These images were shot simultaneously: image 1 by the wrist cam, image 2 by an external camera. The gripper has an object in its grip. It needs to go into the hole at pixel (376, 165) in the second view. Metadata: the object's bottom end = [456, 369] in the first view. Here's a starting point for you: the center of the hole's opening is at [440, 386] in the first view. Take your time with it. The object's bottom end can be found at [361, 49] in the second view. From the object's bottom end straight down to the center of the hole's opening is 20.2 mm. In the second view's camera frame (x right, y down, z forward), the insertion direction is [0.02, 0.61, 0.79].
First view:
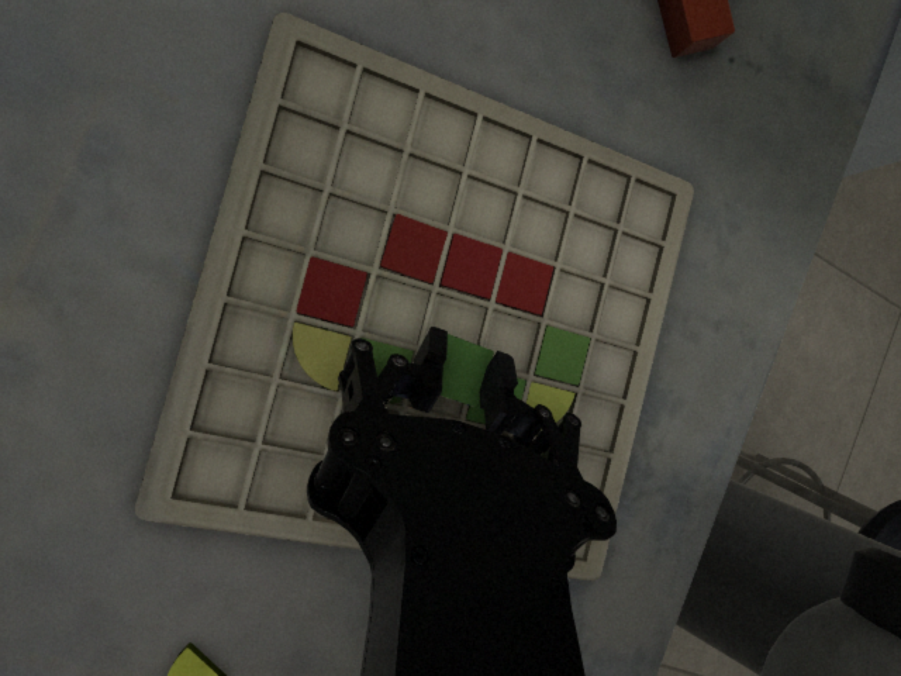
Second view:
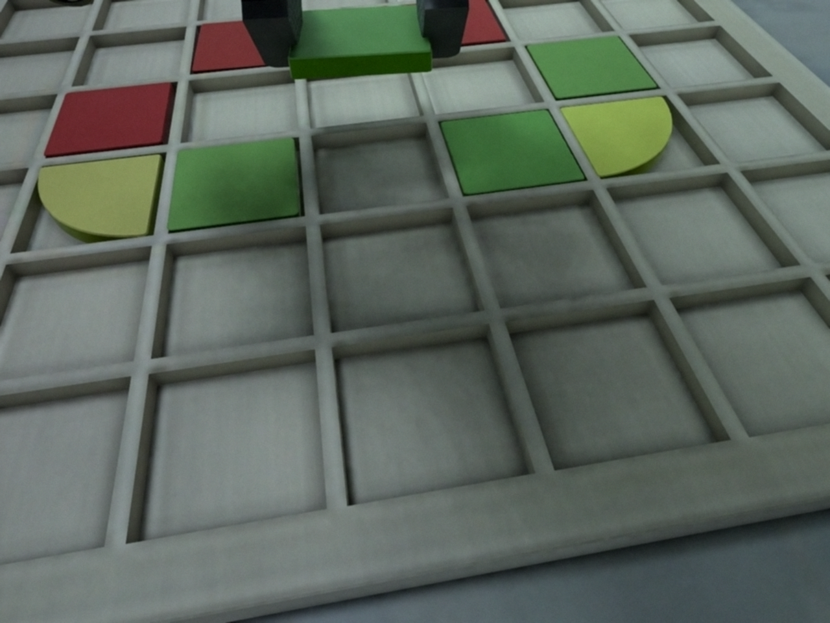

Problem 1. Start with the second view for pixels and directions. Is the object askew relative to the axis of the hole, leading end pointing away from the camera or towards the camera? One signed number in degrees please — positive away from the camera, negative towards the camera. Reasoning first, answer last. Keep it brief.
If it were straight, the object would be seen about 63° from end-on
It's seen about 70° from end-on
Its back end leans 70 - 63 = 7° away from the camera, so its leading end points towards the camera
So: -7

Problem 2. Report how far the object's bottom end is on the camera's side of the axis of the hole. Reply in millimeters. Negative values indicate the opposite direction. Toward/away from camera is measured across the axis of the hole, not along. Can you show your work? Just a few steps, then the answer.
The second view: leading end at [361, 49], hole at [376, 165]
The first view: leading end at [456, 369], hole at [440, 386]
Let g be the gap along the axis, d the offset away from the second view's camera, and s the offset to the right in the second view
s ≈ -0.9 mm
In the second view it looks 22.4 mm out along the axis: 0.79 g + 0.61 d = 22.4
In the first view it looks -9.8 mm across the axis (down is positive): -0.96 d - 0.26 s = -9.8
Solving: g = 20.3 mm, d = 10.5 mm
So: -10.5

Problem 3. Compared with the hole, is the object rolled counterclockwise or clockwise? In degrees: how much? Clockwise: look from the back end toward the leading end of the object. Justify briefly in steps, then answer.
Across its leading end, its midline runs from [296, 52] to [426, 45]
Matched to the hole, that would run from [296, 55] to [425, 43]
So it's rolled about 5° clockwise
So: Clockwise, 5°
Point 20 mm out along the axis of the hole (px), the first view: [450, 393]
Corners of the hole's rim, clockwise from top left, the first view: [421, 352], [473, 366], [459, 419], [406, 407]
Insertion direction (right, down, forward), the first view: [-0.24, -0.03, 0.97]
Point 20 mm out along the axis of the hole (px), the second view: [368, 78]
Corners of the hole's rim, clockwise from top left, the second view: [310, 135], [426, 122], [450, 198], [318, 215]
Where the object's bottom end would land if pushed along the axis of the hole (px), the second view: [369, 136]
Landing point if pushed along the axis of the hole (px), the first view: [446, 365]
